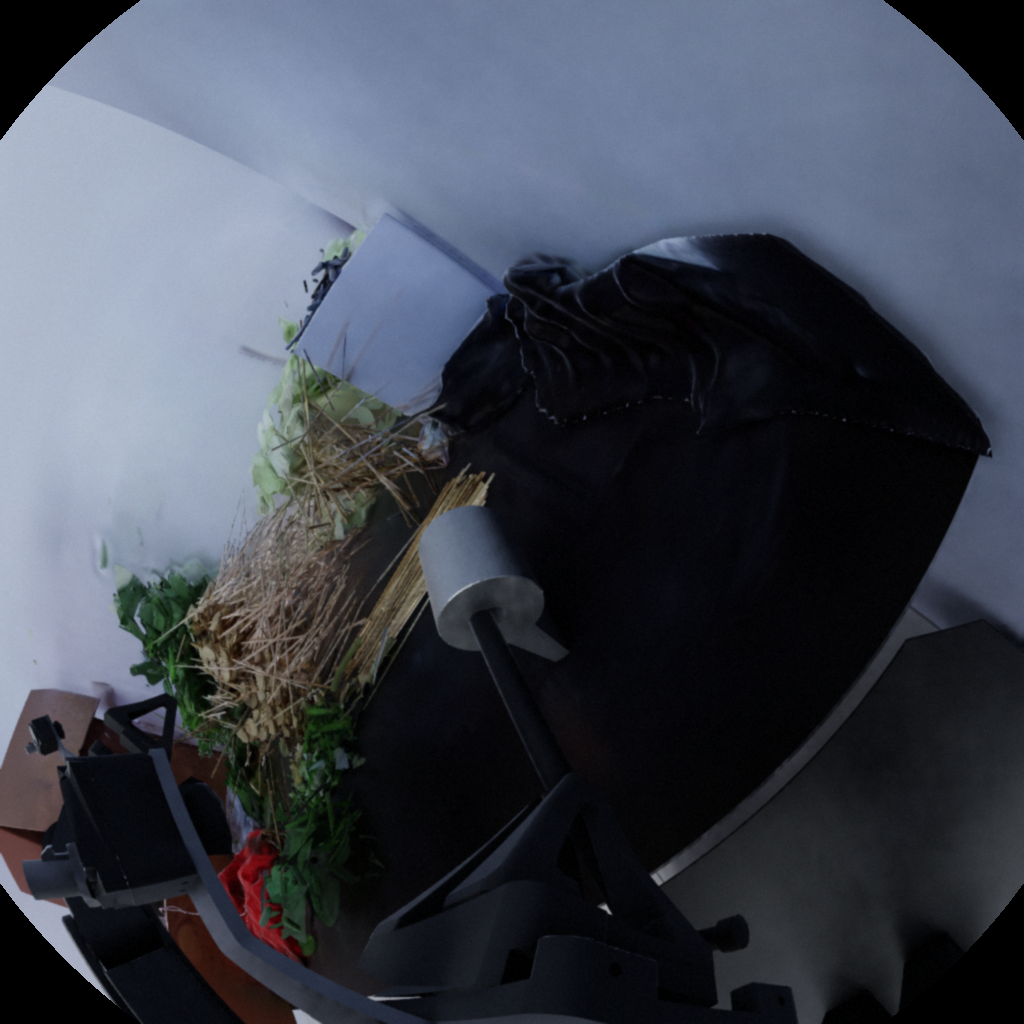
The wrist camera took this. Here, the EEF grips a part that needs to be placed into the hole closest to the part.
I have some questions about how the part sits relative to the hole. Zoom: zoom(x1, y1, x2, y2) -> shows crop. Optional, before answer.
zoom(400, 550, 570, 720)
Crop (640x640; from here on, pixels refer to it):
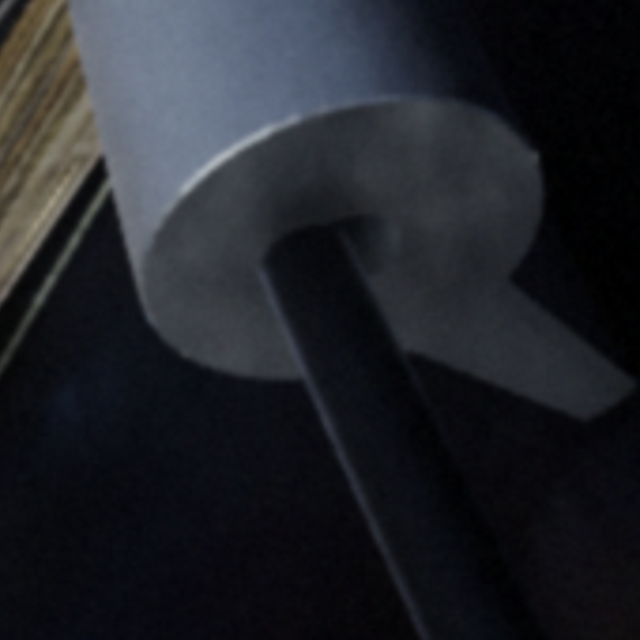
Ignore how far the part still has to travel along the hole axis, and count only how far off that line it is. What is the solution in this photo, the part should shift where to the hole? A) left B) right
B
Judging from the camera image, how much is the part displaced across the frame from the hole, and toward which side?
6 mm toward the left
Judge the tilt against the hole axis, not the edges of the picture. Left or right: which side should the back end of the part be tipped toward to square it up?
Left
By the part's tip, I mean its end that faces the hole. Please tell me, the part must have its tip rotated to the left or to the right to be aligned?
To the right.
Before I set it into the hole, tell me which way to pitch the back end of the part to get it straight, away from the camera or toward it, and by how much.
Away from the camera by 3°
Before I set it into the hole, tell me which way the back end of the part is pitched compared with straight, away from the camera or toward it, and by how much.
Toward the camera by 3°
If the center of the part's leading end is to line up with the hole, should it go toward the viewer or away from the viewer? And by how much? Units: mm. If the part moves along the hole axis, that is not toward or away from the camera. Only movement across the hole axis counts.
9 mm away
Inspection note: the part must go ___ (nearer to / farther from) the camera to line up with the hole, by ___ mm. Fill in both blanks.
Farther from, 9 mm
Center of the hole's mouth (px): (348, 252)
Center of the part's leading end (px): (305, 260)
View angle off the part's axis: 50°
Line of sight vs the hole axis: 52°
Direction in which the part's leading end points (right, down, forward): [-0.36, -0.52, 0.77]
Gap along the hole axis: 6 mm
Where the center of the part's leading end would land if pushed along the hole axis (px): (293, 227)
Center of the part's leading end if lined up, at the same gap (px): (360, 283)
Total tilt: 4°
